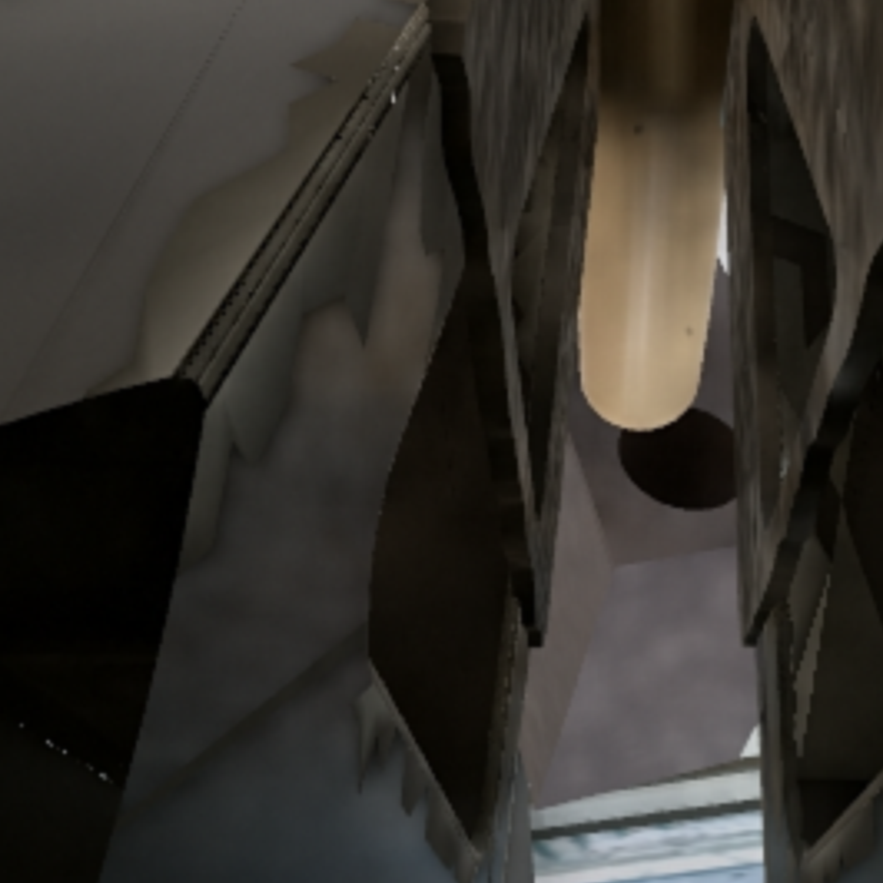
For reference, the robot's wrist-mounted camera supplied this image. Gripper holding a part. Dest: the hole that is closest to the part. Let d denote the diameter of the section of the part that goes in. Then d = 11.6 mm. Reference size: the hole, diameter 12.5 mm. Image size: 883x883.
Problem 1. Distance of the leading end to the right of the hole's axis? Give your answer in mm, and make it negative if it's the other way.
-5
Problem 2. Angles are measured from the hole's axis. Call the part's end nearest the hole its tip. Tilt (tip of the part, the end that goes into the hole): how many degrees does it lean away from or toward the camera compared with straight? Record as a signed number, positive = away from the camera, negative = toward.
-3°
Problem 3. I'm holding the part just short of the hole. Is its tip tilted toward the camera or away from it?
Toward the camera.
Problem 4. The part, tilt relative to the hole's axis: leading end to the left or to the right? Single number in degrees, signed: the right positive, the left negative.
10
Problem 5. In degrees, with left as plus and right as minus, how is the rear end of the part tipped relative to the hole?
+10°
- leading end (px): (637, 409)
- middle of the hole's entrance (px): (684, 455)
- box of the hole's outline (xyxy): [618, 404, 749, 510]
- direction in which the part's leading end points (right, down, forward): [-0.07, 0.81, 0.58]
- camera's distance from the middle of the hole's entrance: 10.6 cm
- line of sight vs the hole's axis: 42 deg
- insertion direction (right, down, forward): [-0.22, 0.74, 0.63]
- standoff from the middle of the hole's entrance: 4 mm
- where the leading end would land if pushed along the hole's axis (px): (628, 441)
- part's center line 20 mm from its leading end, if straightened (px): (689, 239)
